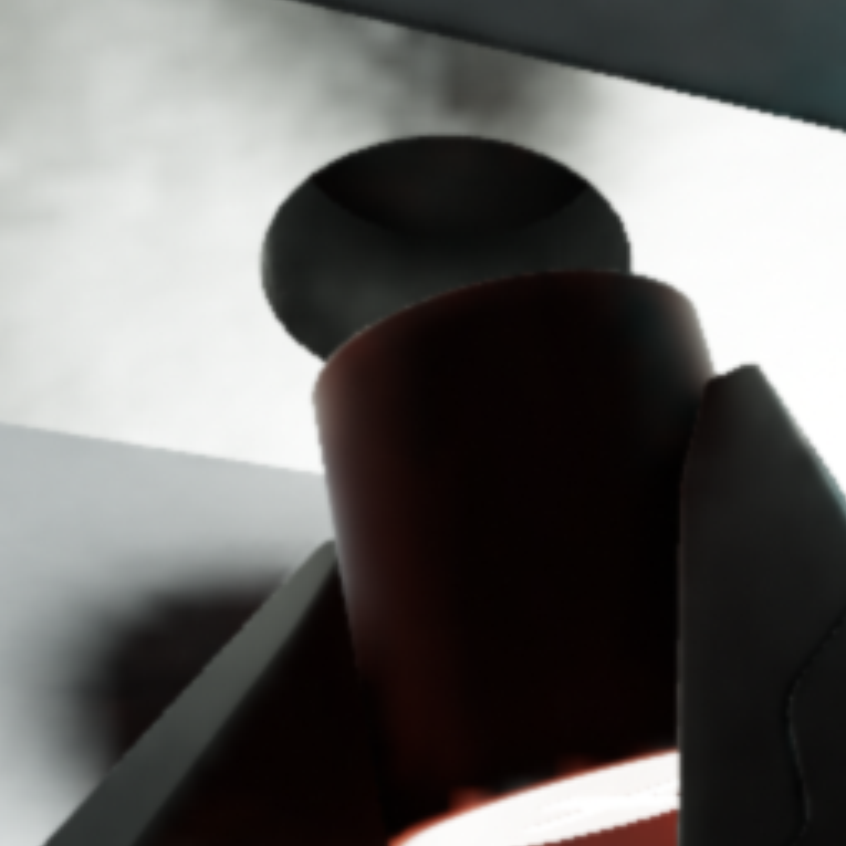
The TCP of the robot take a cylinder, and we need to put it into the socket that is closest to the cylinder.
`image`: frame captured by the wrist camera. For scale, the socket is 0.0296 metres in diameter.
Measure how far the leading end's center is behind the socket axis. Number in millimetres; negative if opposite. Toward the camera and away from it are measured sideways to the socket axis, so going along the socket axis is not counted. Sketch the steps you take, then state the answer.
Leading end at [507, 354], socket at [448, 274]
Gap along the axis ≈ 11.2 mm
Pushed straight in, it lands at [506, 248]
Its miss has a component of 26.3 px toward the viewer
Scale that way ≈ 8.91 px/mm
Offset = 26.3 / 8.91 = 3.0 mm
Answer: -3.0
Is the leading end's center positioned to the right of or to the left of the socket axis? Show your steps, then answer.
Leading end at [507, 354], socket at [448, 274]
Gap along the axis ≈ 11.2 mm
Pushed straight in, it lands at [506, 248]
Its miss has a component of 57.9 px to the right
Scale that way ≈ 12.57 px/mm
Offset = 57.9 / 12.57 = 4.6 mm
Answer: right
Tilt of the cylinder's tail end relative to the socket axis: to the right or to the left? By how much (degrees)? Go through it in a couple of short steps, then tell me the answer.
Leading end at [507, 354]
30 mm back along its center line: [600, 770]
If it were straight, that would be at [510, 729]
The difference has a component of 97.5 px to the right
At about 15.99 px/mm, that's 97.5 / 15.99 = 6.1 mm
Its tail end leans asin(6.1 / 30) = 12° that way, so its leading end points to the left
Answer: right, 12°
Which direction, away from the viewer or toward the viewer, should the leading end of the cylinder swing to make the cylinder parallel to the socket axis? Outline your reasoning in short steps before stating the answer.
If it were straight, the cylinder would be seen about 48° from end-on
It's seen about 67° from end-on
Its tail end leans 67 - 48 = 19° away from the viewer, so its leading end points toward the viewer
Answer: away
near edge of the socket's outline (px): [447, 132]
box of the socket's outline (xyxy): [259, 136, 632, 393]
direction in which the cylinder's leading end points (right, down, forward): [-0.24, -0.85, 0.46]
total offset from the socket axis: 5.5 mm
